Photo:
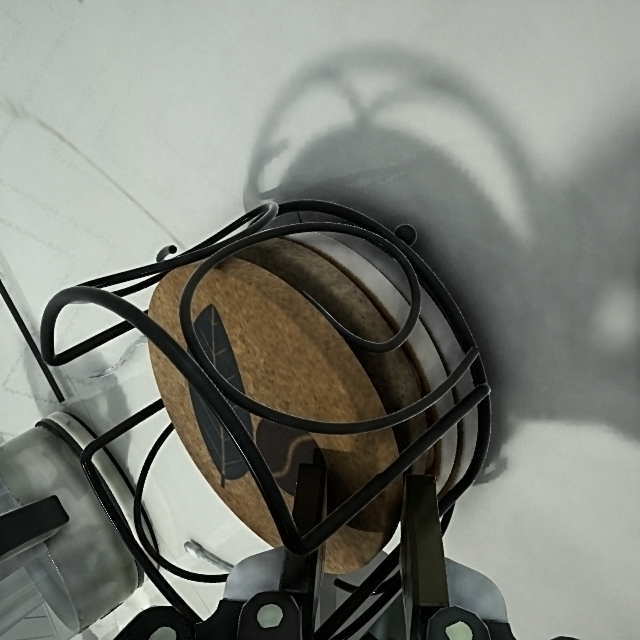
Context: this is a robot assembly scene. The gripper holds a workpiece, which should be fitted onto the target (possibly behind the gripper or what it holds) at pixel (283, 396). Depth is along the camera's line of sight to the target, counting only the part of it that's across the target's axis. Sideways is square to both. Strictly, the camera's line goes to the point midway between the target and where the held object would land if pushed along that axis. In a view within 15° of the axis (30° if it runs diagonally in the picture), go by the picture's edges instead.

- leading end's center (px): (268, 413)
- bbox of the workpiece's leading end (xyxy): [167, 255, 404, 556]
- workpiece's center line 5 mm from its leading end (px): (256, 422)
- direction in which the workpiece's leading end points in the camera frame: [0.68, -0.40, 0.62]
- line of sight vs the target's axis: 59 deg
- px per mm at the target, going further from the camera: 1.7
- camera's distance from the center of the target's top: 19.3 cm
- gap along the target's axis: 11 mm
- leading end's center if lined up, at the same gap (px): (257, 413)
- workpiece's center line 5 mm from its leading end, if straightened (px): (256, 421)
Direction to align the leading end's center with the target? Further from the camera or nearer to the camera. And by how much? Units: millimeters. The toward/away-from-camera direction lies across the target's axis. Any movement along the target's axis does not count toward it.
further, 6 mm
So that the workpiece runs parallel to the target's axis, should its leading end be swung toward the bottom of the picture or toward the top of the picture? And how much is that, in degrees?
down, 1 deg
